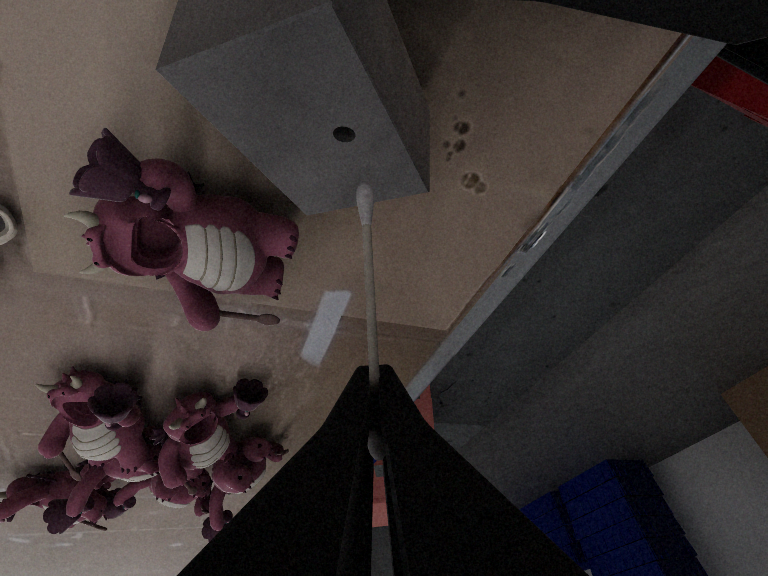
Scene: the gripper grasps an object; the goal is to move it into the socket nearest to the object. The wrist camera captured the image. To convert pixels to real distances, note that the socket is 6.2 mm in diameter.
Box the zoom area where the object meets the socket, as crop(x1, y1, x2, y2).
crop(270, 60, 470, 260)
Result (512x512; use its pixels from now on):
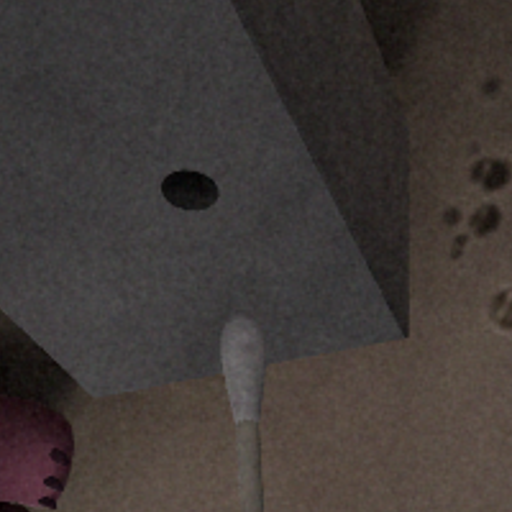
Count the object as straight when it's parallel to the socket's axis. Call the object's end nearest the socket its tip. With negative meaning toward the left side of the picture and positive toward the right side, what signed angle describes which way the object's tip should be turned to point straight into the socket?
+6°
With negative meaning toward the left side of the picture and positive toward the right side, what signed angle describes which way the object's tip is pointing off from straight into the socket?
-6°
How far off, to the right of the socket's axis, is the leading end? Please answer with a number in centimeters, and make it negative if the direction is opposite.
0.7
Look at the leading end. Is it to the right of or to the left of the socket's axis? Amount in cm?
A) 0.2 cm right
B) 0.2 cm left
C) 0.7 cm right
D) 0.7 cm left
C
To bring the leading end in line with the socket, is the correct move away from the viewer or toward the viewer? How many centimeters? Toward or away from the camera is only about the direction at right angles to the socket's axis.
0.7 cm toward
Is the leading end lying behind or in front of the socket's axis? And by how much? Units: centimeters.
0.7 cm behind
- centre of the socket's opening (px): (190, 190)
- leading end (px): (241, 313)
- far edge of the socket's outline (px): (189, 210)
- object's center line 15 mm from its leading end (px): (248, 433)
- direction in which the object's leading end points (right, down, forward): [-0.06, -0.93, 0.35]
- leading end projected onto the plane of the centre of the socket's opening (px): (246, 238)
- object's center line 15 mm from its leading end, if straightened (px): (233, 432)
